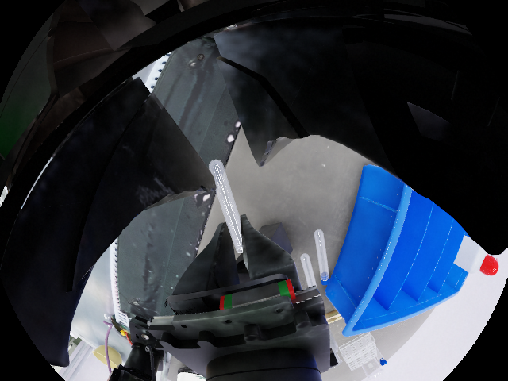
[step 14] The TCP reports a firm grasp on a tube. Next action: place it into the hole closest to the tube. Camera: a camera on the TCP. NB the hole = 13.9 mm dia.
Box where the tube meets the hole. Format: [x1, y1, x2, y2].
[190, 190, 290, 290]
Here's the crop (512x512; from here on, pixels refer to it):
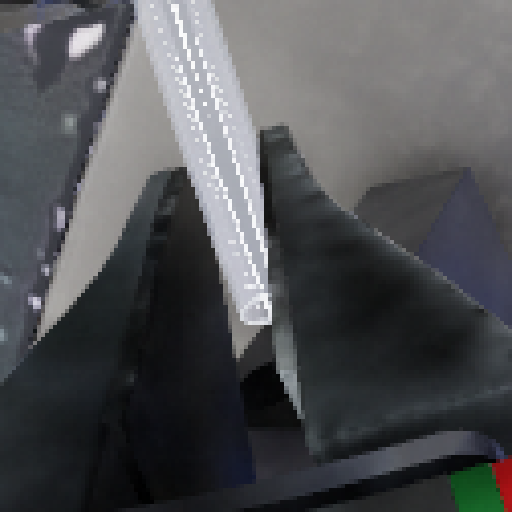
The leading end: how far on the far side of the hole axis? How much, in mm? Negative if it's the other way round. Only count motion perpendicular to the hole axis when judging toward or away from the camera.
2.0
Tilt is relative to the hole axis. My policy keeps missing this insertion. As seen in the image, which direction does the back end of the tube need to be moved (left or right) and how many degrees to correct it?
Left, 8 degrees
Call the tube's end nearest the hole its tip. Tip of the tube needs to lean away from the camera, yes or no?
Yes
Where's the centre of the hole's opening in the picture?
[271, 382]
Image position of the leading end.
[275, 306]
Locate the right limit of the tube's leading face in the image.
[310, 293]
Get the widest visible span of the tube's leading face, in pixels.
75 px
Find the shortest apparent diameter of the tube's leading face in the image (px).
27 px
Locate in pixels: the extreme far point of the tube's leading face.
[268, 294]
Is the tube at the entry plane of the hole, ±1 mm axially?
no
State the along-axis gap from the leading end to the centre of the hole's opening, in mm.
11.0 mm
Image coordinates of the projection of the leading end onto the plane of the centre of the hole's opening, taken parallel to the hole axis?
[304, 358]
